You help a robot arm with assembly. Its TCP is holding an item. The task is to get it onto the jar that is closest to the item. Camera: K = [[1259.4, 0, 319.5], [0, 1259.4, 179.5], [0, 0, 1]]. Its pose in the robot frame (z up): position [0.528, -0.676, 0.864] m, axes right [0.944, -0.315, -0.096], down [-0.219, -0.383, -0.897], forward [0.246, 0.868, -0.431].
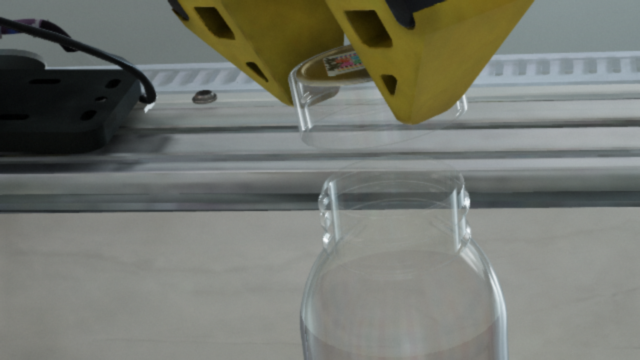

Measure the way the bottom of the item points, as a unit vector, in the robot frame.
[0.07, -0.15, -0.99]
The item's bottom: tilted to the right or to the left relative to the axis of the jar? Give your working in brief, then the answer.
Bottom at [384, 120]
10 mm back along its center line: [375, 78]
If it were straight, that would be at [380, 79]
The difference has a component of 5.1 px to the left
At about 4.44 px/mm, that's 5.1 / 4.44 = 1.1 mm
Its upper end leans asin(1.1 / 10) = 6° that way, so its bottom points to the right
=> Right
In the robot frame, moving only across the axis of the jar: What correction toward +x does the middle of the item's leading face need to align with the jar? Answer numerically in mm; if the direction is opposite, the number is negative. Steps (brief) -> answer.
Move to the right ≈ 0.7 mm, along [0.94, -0.33, 0.00]
Move further from the camera ≈ -1.9 mm, along [0.33, 0.94, 0.00]
x: 0.7 × 0.94 + -1.9 × 0.33 = 0.0 mm
=> 0.0
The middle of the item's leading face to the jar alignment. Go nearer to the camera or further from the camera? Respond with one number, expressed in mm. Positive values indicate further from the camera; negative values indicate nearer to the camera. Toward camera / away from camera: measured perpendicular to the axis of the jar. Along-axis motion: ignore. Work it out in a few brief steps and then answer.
Bottom at [384, 120], jar at [392, 184]
Gap along the axis ≈ 15.5 mm
Pushed straight on, it lands at [388, 181]
Its miss has a component of 3.6 px further from the camera
Scale that way ≈ 1.88 px/mm
Offset = 3.6 / 1.88 = 1.9 mm
=> -1.9
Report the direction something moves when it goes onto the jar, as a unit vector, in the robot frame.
[0.00, 0.00, -1.00]
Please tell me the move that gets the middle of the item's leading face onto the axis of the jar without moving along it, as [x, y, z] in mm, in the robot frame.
[0.1, -2.0, 0.0]
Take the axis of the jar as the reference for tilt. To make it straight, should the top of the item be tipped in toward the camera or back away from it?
It should be tipped 7 degrees in toward the camera.
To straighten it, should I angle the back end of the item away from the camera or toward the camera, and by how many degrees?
Toward the camera, 7 degrees
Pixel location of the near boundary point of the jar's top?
[395, 217]
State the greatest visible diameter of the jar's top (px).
144 px
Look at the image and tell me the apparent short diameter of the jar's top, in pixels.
63 px
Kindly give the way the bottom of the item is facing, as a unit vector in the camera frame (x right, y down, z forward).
[0.21, 0.93, 0.32]
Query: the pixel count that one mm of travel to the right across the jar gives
4.3
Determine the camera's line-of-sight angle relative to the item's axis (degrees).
74°
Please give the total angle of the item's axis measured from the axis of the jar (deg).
9°
